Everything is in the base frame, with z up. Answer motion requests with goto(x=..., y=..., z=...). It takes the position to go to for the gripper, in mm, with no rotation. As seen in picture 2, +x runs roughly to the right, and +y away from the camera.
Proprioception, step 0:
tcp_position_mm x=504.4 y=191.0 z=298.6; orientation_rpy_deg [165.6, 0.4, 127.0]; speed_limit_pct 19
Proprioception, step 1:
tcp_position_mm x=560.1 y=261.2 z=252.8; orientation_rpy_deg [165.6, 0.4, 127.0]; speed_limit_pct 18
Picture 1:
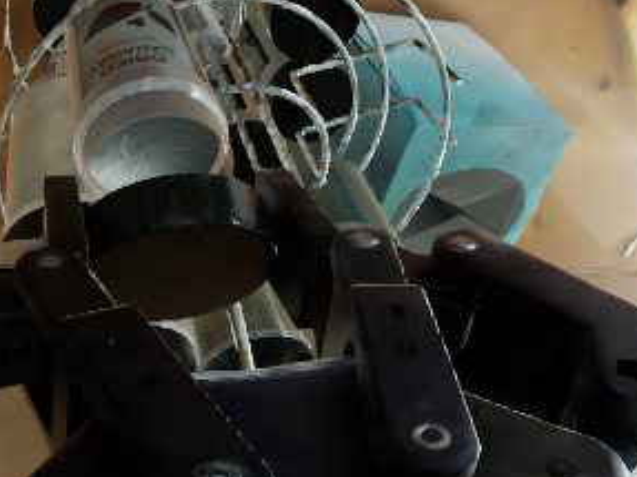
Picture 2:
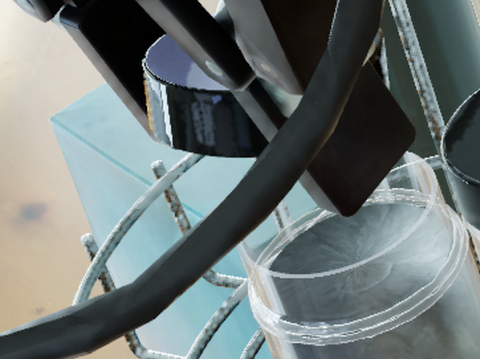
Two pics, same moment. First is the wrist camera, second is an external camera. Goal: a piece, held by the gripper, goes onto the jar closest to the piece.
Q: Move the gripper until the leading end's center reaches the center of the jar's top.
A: goto(x=564.3, y=267.1, z=223.7)
